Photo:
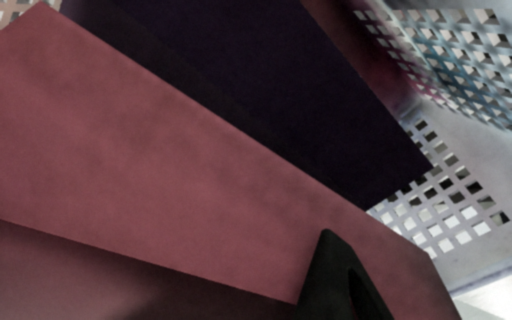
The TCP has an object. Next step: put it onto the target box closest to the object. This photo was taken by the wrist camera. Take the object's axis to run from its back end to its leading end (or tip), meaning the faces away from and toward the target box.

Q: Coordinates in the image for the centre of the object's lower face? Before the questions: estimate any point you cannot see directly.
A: (278, 211)
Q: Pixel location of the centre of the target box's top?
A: (236, 155)
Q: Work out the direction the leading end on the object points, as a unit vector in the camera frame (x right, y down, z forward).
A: [-0.07, -0.71, 0.70]
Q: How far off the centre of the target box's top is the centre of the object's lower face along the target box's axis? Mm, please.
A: 48 mm
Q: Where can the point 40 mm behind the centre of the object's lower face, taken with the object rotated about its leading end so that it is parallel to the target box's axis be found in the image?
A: (291, 294)
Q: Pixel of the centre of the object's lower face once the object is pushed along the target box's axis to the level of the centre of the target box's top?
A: (268, 150)
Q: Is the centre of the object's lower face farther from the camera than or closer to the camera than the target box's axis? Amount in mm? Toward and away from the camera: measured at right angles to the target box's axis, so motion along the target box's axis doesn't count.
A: closer, 1 mm
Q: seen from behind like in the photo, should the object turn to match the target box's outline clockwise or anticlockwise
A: clockwise
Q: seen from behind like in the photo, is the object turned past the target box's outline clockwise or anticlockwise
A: anticlockwise
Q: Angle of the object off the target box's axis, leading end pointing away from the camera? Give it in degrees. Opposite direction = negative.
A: -6
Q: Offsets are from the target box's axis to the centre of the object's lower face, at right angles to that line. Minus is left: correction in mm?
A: -19 mm
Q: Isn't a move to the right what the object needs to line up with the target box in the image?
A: No
